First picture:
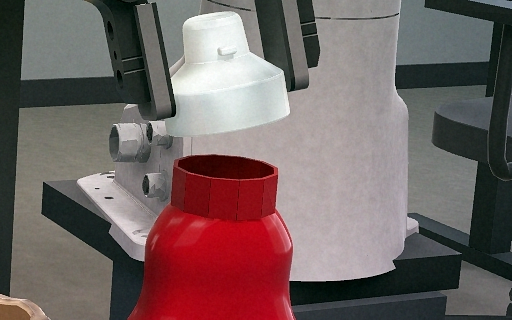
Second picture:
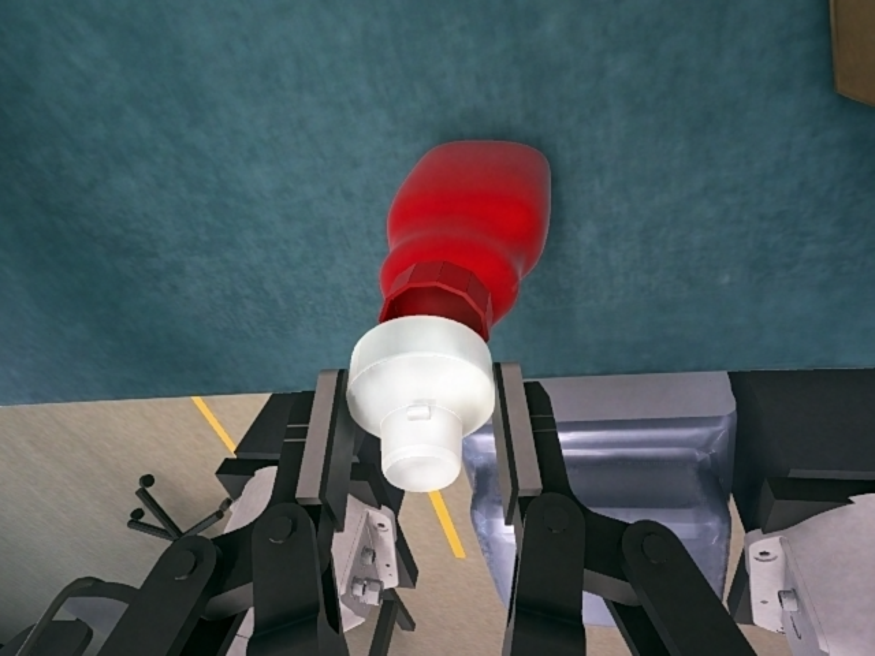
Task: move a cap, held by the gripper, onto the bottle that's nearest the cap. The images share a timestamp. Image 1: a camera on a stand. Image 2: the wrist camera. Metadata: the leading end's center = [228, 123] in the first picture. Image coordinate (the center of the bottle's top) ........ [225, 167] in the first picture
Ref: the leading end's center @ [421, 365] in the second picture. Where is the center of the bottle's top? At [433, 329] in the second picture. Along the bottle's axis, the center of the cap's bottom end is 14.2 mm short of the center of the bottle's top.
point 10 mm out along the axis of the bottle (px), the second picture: [426, 349]
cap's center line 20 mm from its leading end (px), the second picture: [421, 421]
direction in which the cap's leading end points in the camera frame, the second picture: [-0.02, -0.70, 0.72]
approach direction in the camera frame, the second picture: [0.19, -0.59, 0.78]
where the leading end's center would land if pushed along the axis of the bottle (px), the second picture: [431, 336]
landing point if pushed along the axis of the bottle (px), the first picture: [225, 164]
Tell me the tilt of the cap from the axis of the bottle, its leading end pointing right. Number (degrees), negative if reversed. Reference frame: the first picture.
14
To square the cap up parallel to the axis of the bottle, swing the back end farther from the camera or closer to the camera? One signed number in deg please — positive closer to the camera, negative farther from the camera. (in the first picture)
3
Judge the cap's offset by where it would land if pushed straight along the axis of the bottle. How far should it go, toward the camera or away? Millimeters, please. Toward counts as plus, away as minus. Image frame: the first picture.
+3 mm
